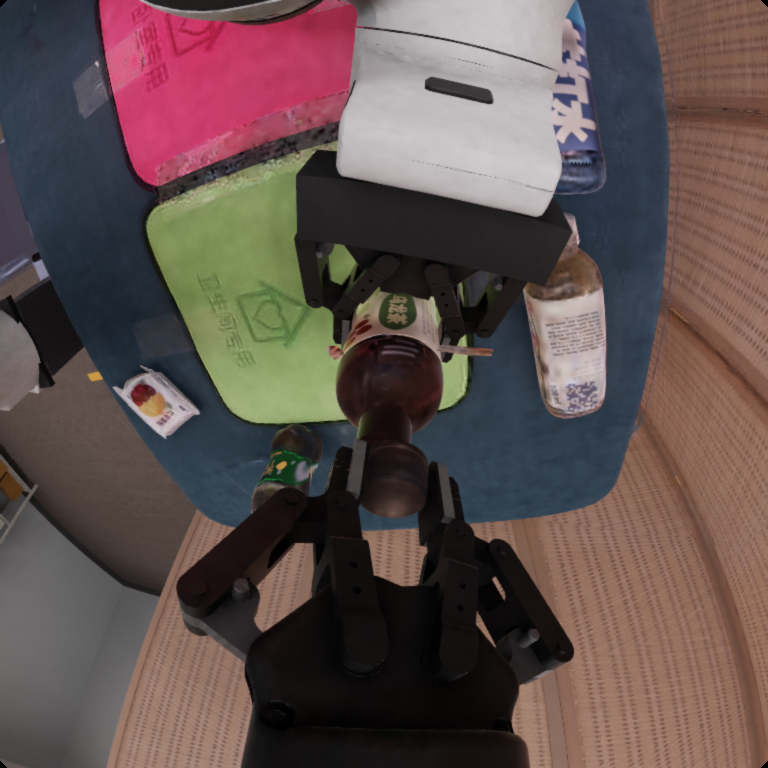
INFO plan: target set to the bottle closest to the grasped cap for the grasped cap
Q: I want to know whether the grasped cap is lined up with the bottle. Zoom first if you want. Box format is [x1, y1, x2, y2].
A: [300, 390, 460, 550]
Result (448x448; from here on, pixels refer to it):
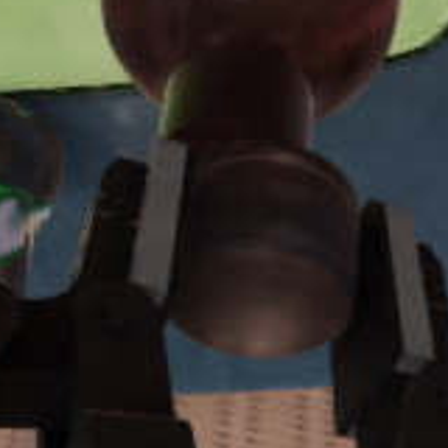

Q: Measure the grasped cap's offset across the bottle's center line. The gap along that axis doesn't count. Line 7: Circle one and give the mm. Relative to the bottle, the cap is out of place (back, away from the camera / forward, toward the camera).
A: Back, away from the camera, 2 mm

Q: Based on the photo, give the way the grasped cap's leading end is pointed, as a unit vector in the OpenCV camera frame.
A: [0.09, -0.60, 0.80]

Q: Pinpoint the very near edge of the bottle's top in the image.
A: [235, 119]

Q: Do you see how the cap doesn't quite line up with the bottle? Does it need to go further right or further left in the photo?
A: It needs to go further left.

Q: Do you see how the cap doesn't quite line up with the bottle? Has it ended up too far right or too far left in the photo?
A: It's ended up too far right.

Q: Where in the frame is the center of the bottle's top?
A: [231, 175]

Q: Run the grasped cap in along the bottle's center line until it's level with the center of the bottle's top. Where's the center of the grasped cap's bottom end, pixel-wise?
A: [266, 188]

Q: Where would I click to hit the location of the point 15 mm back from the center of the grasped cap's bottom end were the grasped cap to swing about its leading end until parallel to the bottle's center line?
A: [260, 271]

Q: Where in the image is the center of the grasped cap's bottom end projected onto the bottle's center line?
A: [229, 191]

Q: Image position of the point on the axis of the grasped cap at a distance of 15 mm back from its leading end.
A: [259, 271]

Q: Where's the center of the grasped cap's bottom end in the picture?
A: [265, 204]

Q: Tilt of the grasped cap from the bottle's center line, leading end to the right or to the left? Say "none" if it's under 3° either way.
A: none

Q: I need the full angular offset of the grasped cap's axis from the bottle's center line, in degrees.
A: 1
